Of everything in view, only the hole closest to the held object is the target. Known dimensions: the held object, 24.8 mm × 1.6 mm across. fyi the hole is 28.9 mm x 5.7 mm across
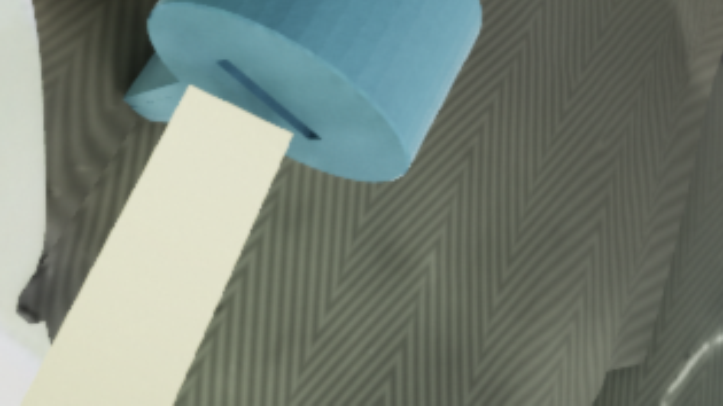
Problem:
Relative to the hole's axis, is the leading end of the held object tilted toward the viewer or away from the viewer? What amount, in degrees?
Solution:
4° away
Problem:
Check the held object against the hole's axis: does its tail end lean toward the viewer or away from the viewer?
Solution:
toward
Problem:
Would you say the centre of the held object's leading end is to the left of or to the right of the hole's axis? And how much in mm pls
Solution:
4 mm left
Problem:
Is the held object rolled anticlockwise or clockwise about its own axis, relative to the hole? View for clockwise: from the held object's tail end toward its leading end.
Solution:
anticlockwise
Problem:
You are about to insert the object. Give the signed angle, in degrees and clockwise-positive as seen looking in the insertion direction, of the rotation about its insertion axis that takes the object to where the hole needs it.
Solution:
+26°
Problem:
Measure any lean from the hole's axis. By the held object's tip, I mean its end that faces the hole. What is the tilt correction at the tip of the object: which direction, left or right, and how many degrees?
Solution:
Right, 6°
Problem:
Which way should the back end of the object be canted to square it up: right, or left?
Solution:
It should be canted left.
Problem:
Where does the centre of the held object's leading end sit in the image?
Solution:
[240, 109]
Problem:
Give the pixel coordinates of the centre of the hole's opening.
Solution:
[268, 100]
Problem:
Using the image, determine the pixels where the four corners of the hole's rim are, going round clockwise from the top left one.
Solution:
[214, 61], [226, 59], [322, 139], [307, 139]
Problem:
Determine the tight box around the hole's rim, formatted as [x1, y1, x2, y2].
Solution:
[214, 59, 322, 139]
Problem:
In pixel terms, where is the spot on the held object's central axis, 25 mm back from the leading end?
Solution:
[190, 212]
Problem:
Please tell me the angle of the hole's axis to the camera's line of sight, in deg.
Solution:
71
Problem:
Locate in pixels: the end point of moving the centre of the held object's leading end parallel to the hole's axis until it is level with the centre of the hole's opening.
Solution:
[252, 90]
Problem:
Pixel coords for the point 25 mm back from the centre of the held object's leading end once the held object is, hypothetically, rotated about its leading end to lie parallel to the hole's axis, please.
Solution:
[179, 207]
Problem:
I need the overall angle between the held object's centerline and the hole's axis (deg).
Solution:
7
